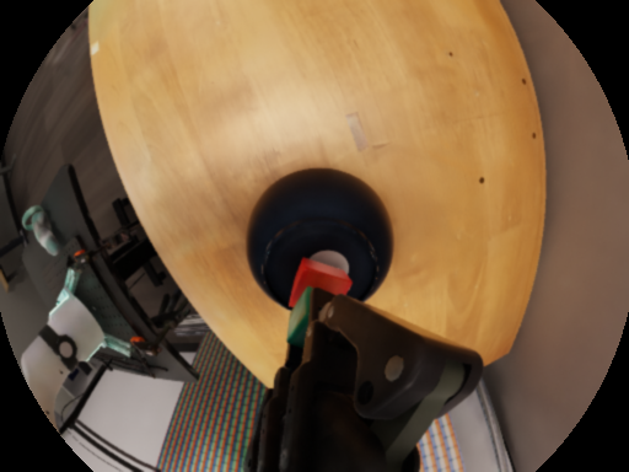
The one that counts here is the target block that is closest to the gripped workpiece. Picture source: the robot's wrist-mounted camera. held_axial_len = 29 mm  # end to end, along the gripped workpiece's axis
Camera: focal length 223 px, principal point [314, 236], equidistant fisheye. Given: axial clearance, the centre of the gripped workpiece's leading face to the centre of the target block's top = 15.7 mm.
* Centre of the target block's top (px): [319, 295]
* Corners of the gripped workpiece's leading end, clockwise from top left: [307, 284], [342, 300], [322, 326], [289, 313]
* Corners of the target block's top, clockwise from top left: [304, 267], [353, 283], [332, 318], [288, 306]
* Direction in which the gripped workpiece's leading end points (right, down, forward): [-0.02, -0.34, 0.94]
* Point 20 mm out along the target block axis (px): [319, 313]
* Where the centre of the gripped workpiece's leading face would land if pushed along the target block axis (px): [315, 293]
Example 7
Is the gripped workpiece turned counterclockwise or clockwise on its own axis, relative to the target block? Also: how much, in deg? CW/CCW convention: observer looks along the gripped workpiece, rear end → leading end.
9° clockwise
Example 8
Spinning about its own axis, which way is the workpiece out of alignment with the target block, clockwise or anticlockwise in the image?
It's out clockwise.
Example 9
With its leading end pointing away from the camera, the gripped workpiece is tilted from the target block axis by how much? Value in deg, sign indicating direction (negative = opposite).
4
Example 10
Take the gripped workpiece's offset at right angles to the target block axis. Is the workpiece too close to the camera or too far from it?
Too close
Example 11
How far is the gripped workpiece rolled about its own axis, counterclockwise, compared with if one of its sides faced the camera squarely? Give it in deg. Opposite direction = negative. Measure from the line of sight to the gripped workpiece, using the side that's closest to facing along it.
-31
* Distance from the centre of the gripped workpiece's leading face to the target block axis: 3.8 mm
